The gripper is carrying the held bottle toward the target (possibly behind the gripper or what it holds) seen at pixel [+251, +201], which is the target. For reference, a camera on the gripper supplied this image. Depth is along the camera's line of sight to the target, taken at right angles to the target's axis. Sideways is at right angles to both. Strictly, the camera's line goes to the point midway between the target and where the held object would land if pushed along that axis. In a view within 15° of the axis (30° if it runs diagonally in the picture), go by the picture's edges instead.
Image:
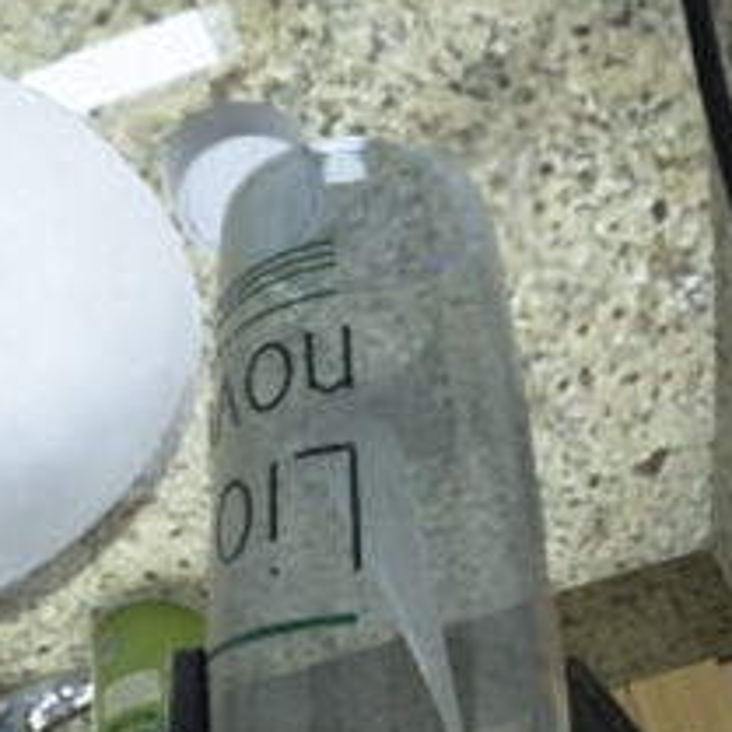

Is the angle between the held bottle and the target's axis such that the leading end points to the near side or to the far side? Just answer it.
near side
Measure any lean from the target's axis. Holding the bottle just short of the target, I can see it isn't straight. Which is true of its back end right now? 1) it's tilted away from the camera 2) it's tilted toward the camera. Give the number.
1
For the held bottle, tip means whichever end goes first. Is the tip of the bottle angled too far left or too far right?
Too far right
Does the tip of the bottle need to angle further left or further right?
Further left
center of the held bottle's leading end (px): x=356, y=223
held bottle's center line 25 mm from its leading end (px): x=364, y=319
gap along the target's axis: 21 mm
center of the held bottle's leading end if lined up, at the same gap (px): x=267, y=241
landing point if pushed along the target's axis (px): x=333, y=184
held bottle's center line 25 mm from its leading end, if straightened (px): x=387, y=279
